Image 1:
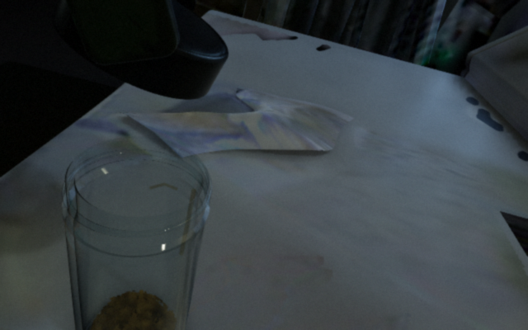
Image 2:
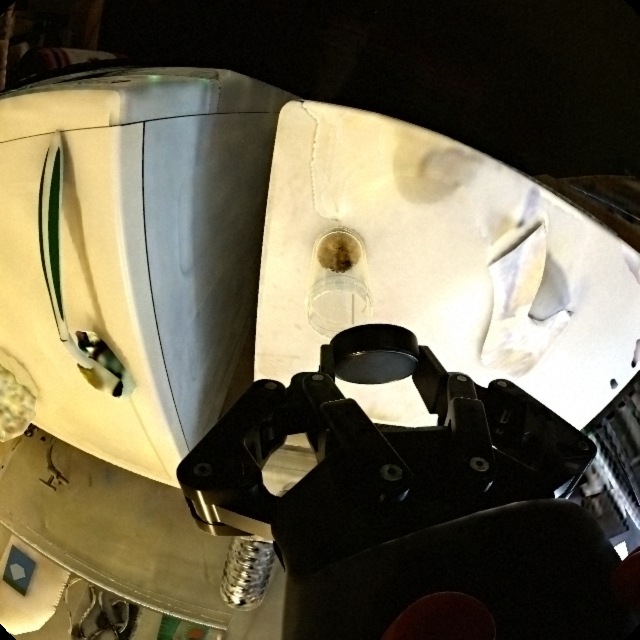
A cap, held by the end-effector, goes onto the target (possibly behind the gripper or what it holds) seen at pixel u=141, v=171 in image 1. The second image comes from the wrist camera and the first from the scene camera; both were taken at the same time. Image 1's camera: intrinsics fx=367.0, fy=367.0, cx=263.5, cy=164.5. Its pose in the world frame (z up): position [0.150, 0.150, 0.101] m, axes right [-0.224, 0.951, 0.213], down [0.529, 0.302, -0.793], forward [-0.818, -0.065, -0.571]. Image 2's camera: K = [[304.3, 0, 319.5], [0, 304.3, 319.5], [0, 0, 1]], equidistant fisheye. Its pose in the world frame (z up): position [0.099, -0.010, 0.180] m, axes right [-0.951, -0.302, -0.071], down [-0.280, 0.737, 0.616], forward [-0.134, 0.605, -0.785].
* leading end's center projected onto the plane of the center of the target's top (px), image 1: [137, 136]
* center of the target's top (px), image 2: [338, 316]
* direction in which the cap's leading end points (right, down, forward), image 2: [0.03, -0.85, 0.52]
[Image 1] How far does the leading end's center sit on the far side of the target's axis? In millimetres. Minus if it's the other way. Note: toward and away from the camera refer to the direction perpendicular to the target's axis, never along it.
21
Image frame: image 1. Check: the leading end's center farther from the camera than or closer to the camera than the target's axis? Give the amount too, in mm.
farther, 21 mm
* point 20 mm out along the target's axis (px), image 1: [143, 118]
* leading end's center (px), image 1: [139, 51]
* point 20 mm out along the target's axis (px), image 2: [338, 336]
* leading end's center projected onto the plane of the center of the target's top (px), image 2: [370, 311]
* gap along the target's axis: 32 mm
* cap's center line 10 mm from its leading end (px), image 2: [374, 362]
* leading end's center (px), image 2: [373, 346]
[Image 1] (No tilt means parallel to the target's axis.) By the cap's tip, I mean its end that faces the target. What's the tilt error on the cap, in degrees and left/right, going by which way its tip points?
20.3° left
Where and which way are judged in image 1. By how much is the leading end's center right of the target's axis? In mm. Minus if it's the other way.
-2
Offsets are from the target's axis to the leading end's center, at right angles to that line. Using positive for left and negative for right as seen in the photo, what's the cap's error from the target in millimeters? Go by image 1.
+2 mm
